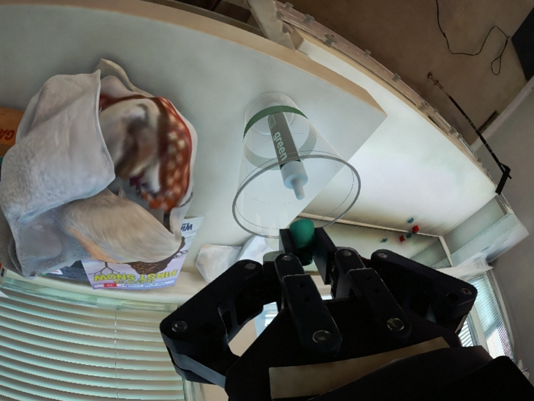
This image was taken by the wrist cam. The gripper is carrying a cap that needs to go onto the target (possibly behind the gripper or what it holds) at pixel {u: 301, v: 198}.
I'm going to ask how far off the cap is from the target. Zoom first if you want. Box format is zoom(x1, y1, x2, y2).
zoom(240, 160, 350, 270)
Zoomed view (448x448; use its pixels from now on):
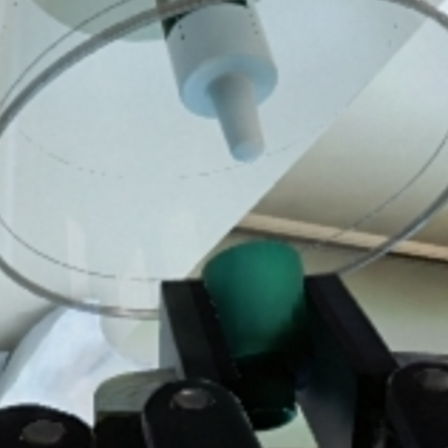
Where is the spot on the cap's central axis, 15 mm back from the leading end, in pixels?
(258, 347)
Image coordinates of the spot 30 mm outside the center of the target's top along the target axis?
(297, 313)
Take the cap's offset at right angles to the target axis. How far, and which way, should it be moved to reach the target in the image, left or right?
5.2 mm right
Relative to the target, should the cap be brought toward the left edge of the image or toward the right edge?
It should be brought toward the right edge.
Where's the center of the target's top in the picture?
(250, 157)
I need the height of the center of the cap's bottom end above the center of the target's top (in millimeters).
14.7
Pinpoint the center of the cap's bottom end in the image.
(250, 266)
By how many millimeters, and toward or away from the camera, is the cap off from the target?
9.3 mm away from the camera.
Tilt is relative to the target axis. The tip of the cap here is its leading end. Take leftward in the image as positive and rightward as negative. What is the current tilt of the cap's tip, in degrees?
-8°
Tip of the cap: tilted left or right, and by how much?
Right by 8°
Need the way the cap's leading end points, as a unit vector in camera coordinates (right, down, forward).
[-0.01, -0.80, 0.60]
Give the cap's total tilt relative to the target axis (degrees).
9
